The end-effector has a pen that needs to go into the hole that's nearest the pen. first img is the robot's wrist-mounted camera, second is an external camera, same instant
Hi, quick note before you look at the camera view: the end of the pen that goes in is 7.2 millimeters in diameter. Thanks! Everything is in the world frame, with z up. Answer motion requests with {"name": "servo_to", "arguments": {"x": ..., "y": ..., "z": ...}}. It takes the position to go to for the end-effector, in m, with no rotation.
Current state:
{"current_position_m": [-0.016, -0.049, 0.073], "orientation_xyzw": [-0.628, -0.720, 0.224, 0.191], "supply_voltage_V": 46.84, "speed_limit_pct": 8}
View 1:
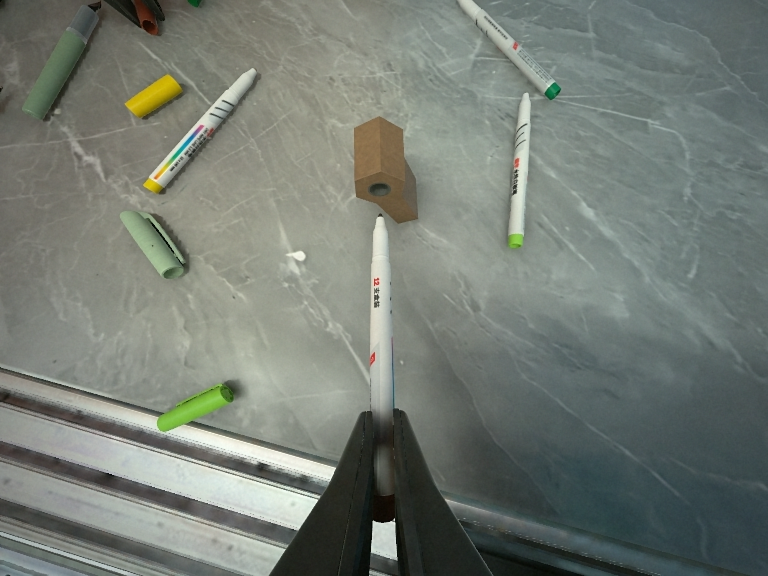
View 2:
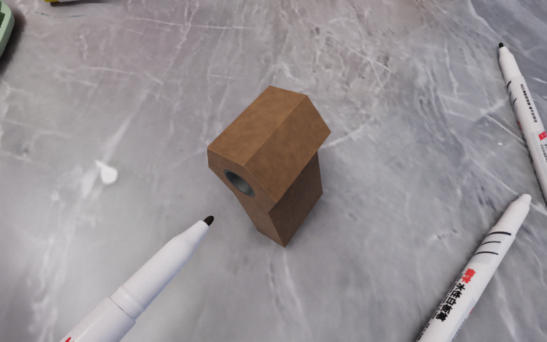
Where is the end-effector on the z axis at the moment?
0.073
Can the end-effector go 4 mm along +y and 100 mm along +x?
{"name": "servo_to", "arguments": {"x": 0.084, "y": -0.045, "z": 0.073}}
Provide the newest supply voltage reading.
46.84 V
